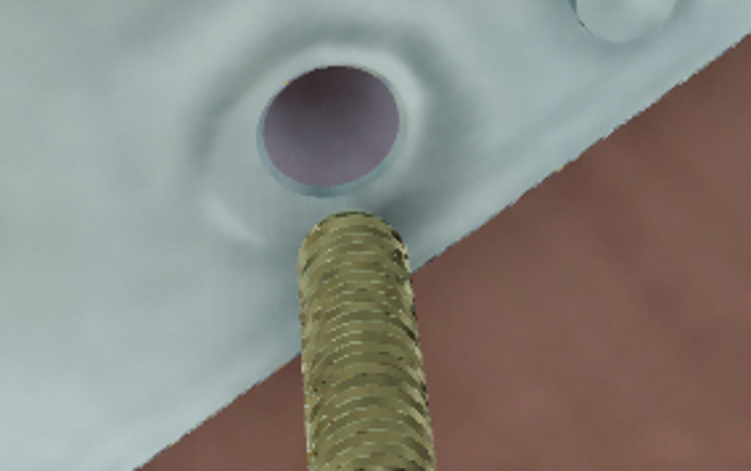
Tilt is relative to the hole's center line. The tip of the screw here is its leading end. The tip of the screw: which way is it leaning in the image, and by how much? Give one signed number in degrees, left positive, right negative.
-6°
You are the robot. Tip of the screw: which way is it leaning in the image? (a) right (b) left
a
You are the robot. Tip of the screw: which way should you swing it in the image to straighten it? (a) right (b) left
b
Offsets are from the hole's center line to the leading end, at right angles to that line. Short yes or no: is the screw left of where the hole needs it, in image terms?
Yes
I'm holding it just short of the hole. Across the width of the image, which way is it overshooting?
To the left.
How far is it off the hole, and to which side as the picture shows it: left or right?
1 mm to the left
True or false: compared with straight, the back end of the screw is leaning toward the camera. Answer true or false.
true
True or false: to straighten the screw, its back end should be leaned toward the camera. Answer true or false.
false
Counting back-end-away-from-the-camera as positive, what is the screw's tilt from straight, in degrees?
-7 degrees
